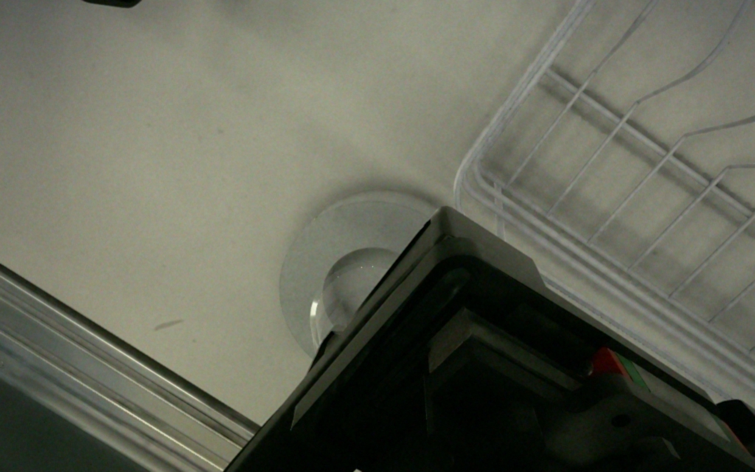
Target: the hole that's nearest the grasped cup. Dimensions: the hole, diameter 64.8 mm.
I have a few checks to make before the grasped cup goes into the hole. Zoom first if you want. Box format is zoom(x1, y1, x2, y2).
zoom(260, 200, 460, 400)
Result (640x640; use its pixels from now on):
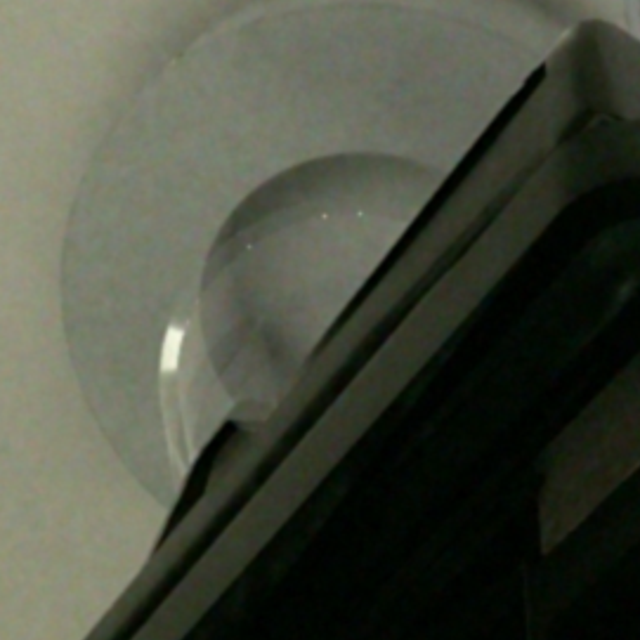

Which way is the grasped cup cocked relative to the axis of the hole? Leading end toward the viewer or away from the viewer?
away

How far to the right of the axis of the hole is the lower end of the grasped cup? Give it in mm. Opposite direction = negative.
0

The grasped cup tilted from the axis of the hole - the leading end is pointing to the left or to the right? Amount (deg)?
left, 12.5 degrees

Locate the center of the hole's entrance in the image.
(368, 317)

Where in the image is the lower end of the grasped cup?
(348, 375)

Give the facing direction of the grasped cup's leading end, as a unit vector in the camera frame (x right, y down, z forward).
[-0.12, -0.25, 0.96]

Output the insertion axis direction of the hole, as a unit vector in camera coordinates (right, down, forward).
[0.12, -0.26, 0.96]

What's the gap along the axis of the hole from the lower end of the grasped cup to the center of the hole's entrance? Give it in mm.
24 mm

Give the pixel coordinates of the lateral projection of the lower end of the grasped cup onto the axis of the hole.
(351, 375)

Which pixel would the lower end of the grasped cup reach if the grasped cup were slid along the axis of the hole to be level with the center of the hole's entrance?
(366, 317)
